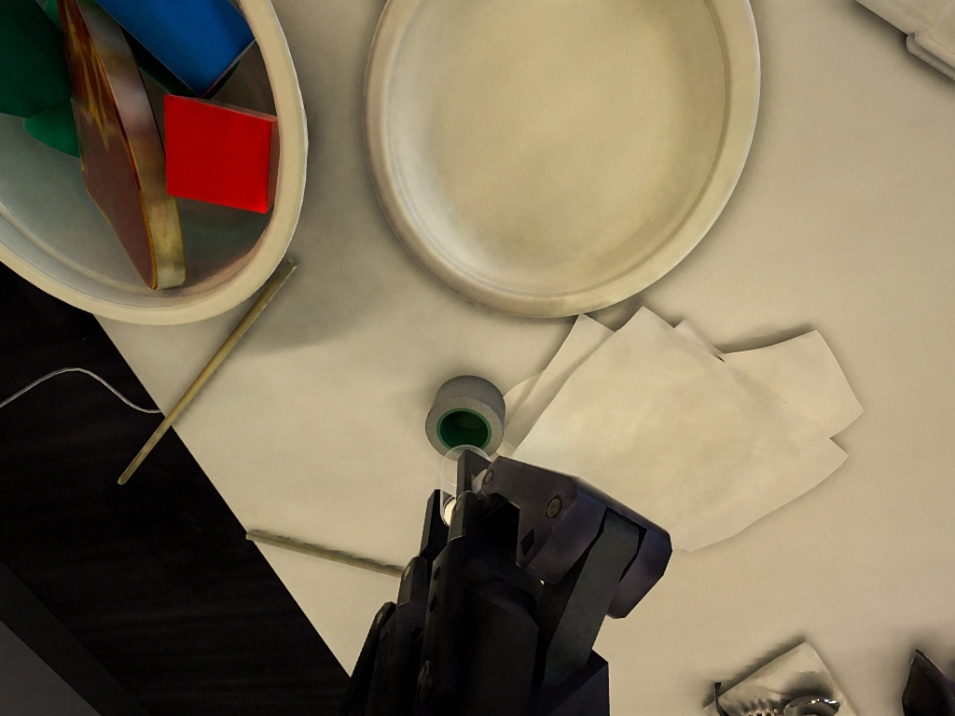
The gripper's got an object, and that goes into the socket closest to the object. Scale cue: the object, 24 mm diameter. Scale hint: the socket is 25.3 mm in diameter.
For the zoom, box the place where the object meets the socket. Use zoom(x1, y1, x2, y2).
zoom(410, 390, 530, 510)
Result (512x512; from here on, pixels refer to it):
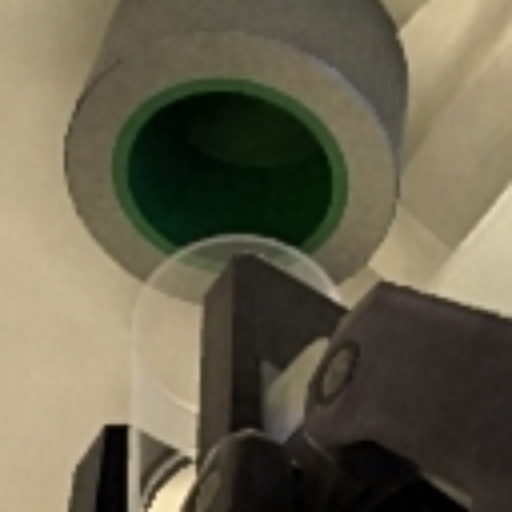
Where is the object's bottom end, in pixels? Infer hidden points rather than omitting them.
(238, 329)
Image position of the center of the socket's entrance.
(229, 179)
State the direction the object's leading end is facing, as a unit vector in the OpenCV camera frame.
[-0.02, -0.31, 0.95]
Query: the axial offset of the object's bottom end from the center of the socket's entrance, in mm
21.6 mm
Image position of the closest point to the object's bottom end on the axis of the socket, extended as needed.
(202, 291)
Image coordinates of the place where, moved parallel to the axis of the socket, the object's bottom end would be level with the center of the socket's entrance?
(262, 214)
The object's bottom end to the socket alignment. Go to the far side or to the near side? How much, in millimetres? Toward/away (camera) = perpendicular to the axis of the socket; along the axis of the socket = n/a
Near side, 4.1 mm
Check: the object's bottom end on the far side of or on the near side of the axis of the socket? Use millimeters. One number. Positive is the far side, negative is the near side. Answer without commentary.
4.1
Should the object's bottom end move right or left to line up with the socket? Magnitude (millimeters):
Left, 4.9 mm
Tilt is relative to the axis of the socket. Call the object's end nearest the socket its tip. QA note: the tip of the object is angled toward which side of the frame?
Left
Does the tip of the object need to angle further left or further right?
Further right
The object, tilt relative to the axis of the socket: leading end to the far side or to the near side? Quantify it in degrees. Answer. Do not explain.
Far side, 9 deg
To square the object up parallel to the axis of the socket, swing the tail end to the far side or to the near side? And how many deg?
Far side, 9 deg
